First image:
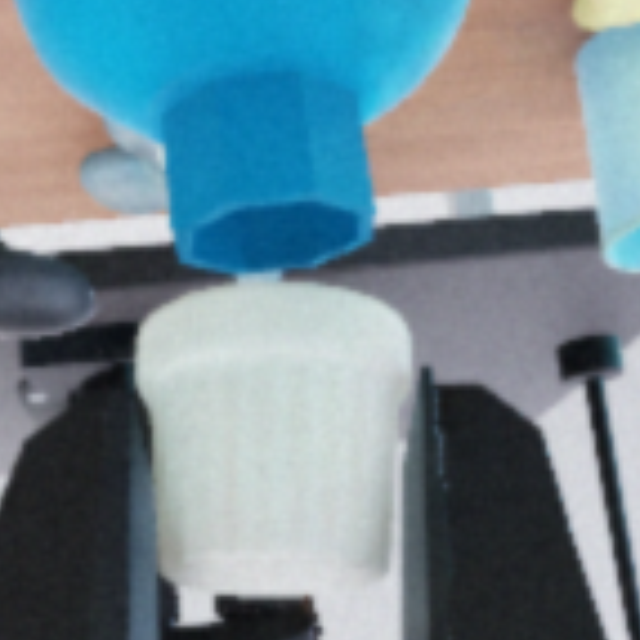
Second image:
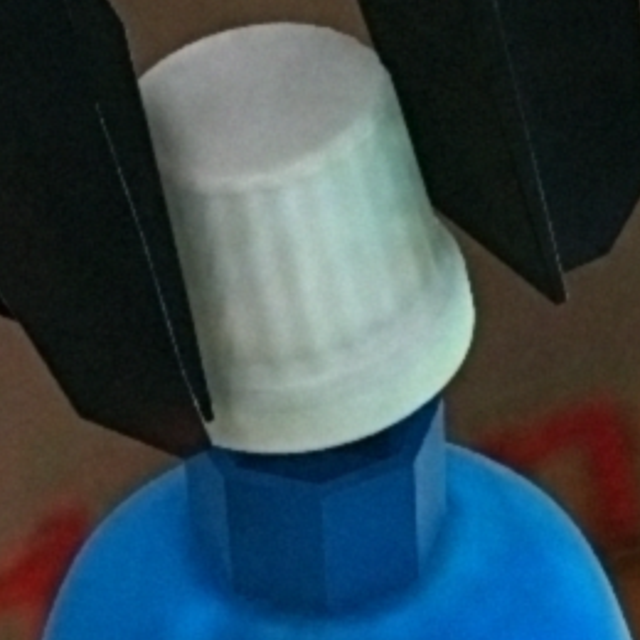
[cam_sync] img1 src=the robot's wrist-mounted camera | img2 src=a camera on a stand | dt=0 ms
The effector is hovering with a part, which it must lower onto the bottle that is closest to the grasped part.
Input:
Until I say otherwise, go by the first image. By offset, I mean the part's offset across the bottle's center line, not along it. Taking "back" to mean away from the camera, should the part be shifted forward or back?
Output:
forward

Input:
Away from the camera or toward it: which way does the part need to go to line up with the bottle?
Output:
toward

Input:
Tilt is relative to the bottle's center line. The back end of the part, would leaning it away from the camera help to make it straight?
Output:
Yes

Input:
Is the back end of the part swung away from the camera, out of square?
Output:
No

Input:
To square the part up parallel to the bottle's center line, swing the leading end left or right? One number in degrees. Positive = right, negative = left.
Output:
-6

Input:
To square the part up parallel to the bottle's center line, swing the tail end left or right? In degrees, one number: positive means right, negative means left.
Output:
6

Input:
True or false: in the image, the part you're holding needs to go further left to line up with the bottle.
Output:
False

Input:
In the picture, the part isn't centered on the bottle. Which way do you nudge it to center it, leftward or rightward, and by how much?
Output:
Rightward, 1.2 mm
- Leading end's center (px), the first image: [273, 334]
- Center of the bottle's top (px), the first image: [274, 237]
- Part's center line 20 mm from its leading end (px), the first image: [274, 539]
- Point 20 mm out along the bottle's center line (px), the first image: [299, 442]
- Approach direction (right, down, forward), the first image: [-0.10, -0.92, 0.38]
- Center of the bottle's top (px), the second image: [311, 406]
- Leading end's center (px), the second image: [308, 347]
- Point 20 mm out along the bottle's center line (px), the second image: [300, 210]
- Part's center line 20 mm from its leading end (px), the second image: [259, 138]
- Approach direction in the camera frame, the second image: [0.07, 0.80, 0.60]
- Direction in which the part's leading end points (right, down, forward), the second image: [0.20, 0.81, 0.55]
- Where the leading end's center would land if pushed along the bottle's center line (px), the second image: [313, 431]
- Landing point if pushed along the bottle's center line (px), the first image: [263, 249]
